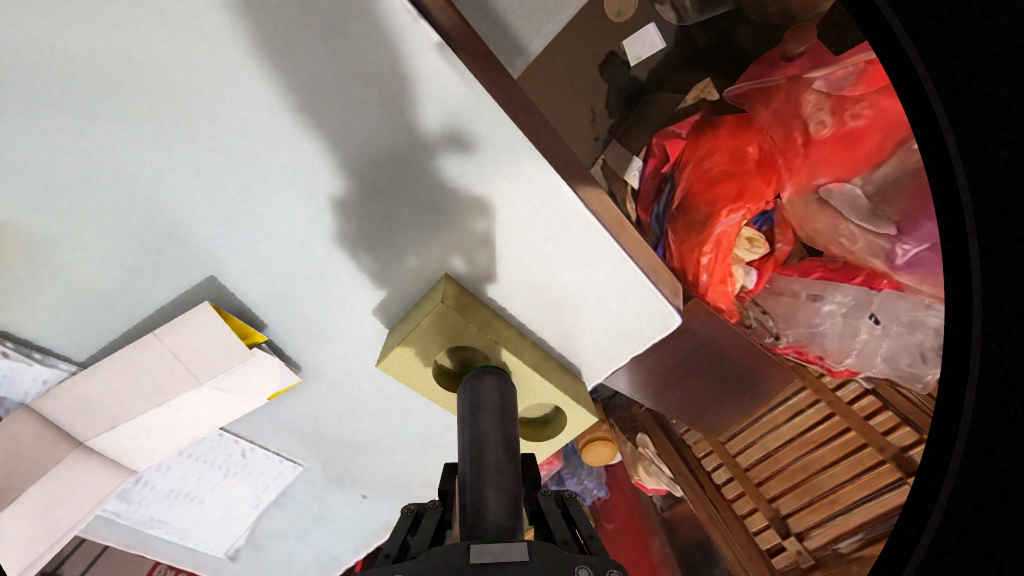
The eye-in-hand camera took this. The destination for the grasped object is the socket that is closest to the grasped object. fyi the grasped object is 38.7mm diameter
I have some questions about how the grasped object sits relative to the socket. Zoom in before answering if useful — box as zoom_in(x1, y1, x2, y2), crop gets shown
zoom_in(380, 306, 650, 576)
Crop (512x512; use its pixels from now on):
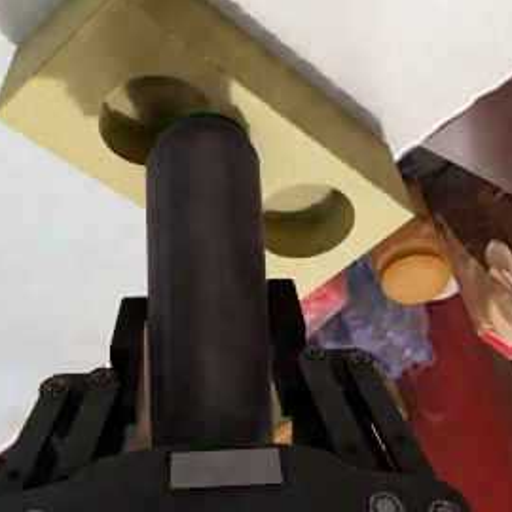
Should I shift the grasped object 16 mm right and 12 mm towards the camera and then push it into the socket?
Not yet. That move goes the wrong way. Shift the grasped object 16 mm left and 12 mm towards the camera. Then push it straight in.
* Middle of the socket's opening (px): (157, 122)
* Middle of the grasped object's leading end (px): (202, 151)
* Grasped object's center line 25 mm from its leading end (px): (204, 205)
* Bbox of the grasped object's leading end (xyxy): [152, 112, 251, 189]
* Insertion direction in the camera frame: [-0.09, -0.45, 0.89]
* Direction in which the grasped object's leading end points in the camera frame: [-0.09, -0.43, 0.90]
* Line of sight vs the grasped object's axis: 41°
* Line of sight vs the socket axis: 40°
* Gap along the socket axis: 1 mm
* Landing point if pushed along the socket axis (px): (202, 149)
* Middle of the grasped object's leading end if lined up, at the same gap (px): (156, 125)
